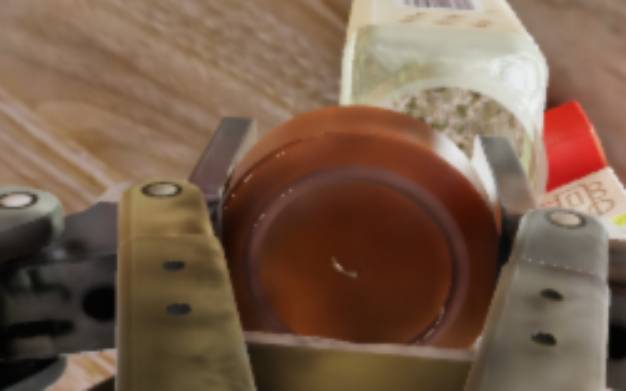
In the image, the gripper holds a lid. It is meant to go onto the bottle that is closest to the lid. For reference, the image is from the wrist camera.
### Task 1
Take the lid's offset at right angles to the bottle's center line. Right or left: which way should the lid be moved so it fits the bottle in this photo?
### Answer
right

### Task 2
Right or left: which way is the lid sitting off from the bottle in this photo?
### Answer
left

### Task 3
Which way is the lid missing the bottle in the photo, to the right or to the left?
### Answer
It's missing it to the left.
